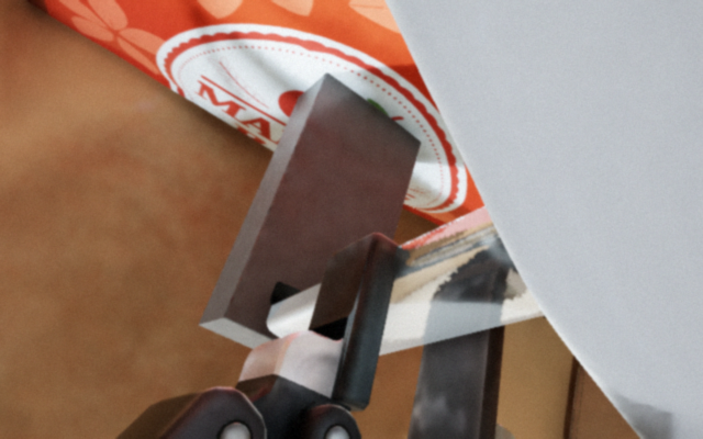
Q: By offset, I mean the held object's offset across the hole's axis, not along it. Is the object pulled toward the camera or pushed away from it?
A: pulled
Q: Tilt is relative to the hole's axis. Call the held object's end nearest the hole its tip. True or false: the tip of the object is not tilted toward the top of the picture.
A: True
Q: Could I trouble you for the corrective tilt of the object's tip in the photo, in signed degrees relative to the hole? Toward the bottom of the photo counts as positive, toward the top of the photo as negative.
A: -5°
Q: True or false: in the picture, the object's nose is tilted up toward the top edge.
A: False
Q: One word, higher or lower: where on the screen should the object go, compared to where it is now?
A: higher
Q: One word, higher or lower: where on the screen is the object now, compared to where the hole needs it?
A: lower
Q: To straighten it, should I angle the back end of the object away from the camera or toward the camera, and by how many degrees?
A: Toward the camera, 4 degrees
